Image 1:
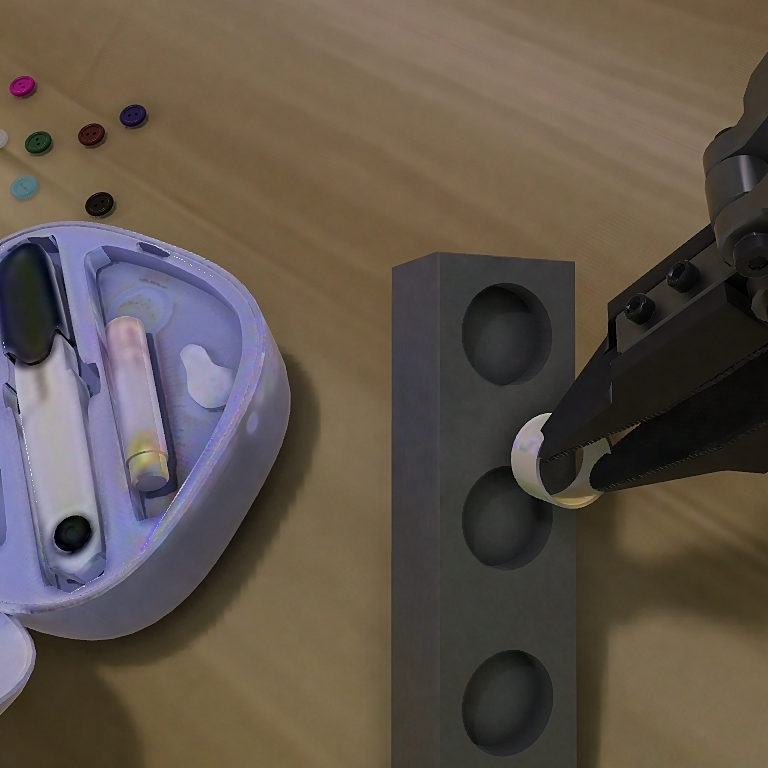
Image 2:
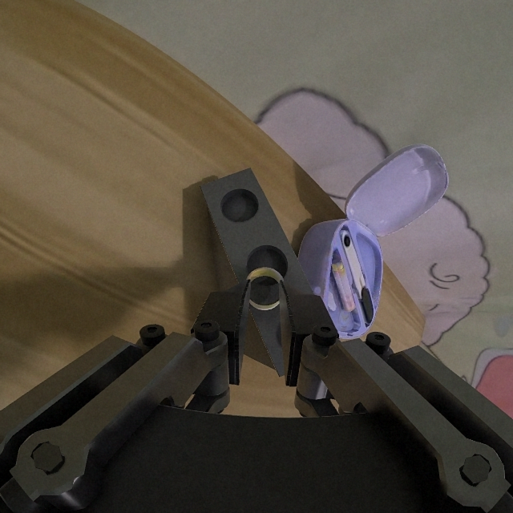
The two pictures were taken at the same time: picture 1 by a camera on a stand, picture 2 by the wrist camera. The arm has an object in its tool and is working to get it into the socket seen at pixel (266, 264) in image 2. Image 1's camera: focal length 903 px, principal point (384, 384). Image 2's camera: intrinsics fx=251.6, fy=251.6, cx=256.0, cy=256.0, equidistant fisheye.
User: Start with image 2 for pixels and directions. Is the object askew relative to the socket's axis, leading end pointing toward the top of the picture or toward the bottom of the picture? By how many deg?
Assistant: Down, 6°

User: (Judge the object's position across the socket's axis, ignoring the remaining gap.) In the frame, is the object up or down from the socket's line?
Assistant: It's down from the line in the frame.

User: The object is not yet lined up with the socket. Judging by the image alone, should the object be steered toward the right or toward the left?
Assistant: Toward the right

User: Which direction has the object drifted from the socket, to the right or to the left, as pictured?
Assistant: It has drifted to the left.
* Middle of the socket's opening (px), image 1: (508, 518)
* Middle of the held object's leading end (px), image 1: (549, 456)
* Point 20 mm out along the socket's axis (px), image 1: (557, 529)
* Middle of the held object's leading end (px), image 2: (264, 291)
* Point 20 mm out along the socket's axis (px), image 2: (268, 253)
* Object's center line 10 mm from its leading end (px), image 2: (264, 286)
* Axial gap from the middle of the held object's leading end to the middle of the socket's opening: 0.5 cm
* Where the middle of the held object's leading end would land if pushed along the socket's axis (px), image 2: (264, 293)
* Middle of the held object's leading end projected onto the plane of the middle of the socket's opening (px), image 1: (537, 454)
